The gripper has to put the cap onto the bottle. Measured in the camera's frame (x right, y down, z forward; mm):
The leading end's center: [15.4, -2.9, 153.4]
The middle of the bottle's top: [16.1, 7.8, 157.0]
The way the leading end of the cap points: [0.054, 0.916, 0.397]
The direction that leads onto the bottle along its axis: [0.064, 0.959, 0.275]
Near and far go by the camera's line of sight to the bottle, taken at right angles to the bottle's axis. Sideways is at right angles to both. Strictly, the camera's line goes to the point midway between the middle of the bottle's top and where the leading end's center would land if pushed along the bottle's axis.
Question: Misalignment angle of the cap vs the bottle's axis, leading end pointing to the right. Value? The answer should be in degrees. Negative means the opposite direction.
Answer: -1
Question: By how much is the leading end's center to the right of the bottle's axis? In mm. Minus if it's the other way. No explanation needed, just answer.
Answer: 0
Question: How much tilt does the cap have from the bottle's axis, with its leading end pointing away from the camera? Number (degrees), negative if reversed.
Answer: 7
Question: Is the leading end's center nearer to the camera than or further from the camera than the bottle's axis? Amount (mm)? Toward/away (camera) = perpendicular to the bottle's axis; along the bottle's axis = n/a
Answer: 0 mm
